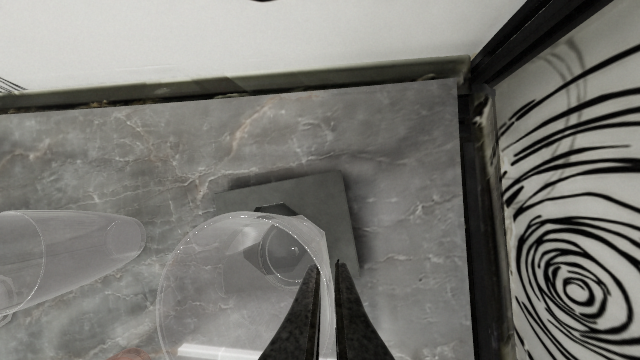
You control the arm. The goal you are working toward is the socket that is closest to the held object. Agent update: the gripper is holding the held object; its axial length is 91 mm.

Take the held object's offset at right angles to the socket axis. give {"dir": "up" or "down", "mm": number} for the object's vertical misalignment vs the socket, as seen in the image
{"dir": "down", "mm": 10.5}
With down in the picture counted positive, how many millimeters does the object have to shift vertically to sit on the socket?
-10.5 mm
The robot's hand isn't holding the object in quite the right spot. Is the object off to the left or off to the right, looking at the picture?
It's off to the right.
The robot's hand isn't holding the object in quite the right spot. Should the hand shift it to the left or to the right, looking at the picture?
It should shift it to the left.
